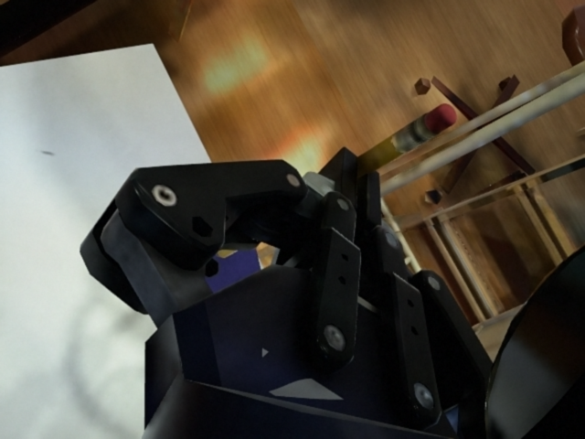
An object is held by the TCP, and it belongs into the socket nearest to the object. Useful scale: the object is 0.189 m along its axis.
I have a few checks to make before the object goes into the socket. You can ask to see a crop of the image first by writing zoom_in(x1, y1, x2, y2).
zoom_in(180, 210, 280, 310)
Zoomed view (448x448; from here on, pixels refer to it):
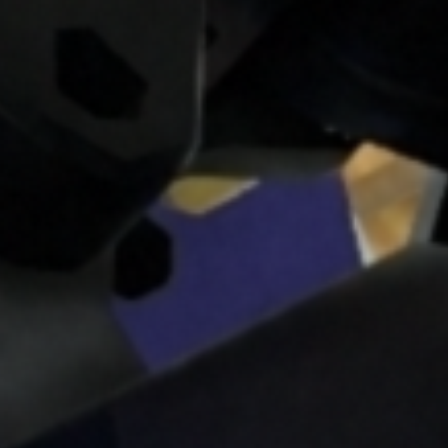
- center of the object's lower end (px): (162, 203)
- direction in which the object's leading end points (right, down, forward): [-0.50, 0.29, 0.82]
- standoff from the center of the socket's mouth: 12 mm
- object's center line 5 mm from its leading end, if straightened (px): (175, 193)
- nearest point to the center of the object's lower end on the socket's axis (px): (161, 232)
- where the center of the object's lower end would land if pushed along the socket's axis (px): (132, 226)
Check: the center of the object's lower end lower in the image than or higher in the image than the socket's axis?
higher
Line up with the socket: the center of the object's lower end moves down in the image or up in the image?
down
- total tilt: 2°
